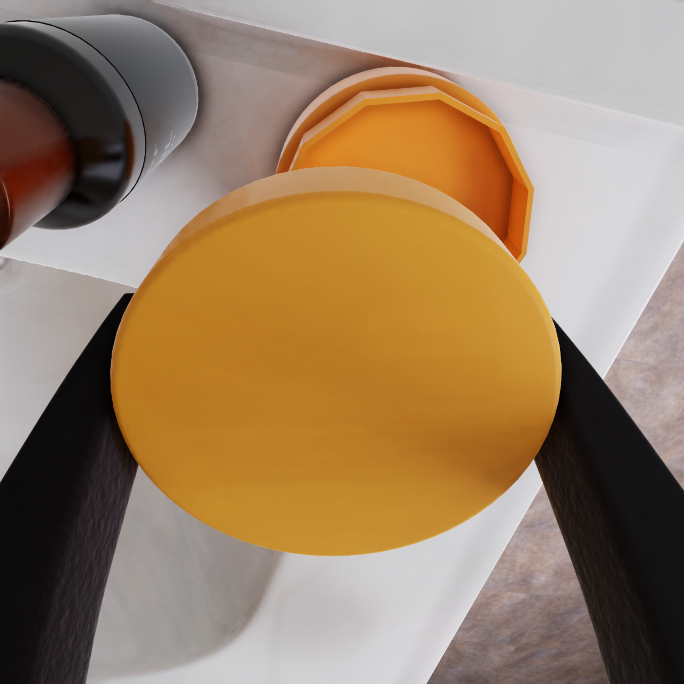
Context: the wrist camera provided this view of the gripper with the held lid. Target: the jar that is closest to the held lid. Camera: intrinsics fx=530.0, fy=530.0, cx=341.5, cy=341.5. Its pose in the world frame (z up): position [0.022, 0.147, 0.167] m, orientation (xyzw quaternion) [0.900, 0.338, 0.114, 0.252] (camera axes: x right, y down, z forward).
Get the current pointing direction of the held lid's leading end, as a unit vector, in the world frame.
[0.01, 0.00, -1.00]
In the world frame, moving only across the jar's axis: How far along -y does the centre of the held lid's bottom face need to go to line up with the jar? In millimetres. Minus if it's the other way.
-18.9
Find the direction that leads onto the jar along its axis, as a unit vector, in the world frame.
[0.00, 0.00, -1.00]
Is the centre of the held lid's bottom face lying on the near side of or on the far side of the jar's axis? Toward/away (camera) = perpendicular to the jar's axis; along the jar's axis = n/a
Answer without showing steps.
Far side
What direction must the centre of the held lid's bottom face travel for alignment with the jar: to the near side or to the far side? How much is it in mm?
Near side, 4.4 mm
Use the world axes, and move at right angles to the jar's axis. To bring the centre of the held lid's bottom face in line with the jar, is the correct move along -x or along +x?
+x
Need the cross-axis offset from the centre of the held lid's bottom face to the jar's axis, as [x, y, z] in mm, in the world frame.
[8.4, 18.9, 0.0]
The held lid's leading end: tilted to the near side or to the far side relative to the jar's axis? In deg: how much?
Far side, 1°
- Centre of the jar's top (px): [404, 233]
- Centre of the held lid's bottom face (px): [336, 362]
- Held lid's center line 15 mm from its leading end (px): [338, 411]
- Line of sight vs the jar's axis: 22°
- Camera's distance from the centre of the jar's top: 14.1 cm
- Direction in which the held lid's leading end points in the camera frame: [-0.03, -0.52, 0.85]
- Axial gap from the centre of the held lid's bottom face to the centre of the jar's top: 46.2 mm
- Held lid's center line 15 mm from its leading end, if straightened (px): [339, 412]
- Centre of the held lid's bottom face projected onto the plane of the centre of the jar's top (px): [331, 264]
